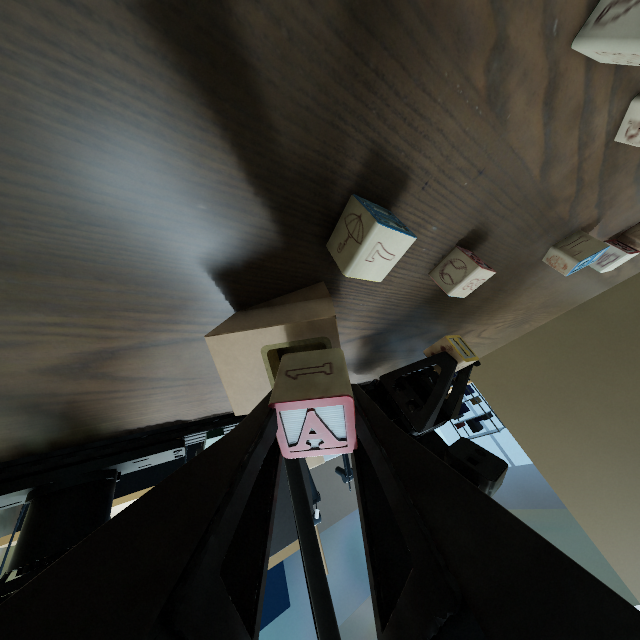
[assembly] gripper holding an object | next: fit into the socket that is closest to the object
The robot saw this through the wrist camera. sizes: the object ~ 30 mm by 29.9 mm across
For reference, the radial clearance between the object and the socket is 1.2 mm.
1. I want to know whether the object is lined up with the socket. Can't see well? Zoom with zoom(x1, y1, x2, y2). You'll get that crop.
zoom(220, 280, 380, 440)
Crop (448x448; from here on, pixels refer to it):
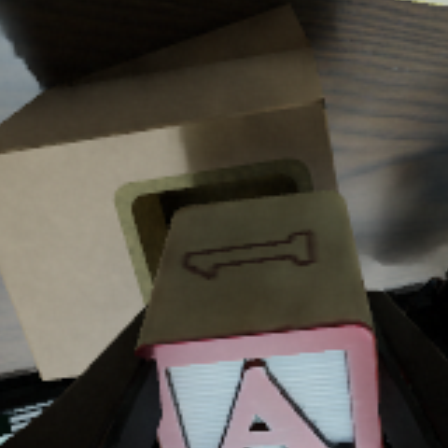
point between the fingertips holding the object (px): [269, 320]
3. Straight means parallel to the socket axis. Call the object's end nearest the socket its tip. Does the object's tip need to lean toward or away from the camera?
It needs to lean away from the camera.
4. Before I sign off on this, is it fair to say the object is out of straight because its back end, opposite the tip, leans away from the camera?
Yes
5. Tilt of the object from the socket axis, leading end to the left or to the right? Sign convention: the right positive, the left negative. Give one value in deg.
-1
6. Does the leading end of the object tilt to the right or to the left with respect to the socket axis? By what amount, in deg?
left, 1°
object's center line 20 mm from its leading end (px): [267, 357]
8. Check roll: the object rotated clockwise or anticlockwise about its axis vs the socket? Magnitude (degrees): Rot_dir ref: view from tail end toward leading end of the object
clockwise, 2°
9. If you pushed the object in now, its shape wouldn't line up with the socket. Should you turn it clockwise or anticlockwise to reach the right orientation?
Turn it anticlockwise.
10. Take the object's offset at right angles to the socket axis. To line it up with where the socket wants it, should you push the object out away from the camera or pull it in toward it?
Push out
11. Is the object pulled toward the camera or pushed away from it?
pulled
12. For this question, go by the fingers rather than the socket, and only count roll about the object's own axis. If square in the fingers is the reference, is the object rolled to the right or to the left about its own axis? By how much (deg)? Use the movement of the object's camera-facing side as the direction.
left, 7°
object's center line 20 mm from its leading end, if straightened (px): [265, 349]
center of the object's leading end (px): [268, 268]
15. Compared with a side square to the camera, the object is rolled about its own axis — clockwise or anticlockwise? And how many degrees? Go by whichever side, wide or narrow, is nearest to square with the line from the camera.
anticlockwise, 8°
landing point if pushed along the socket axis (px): [269, 238]
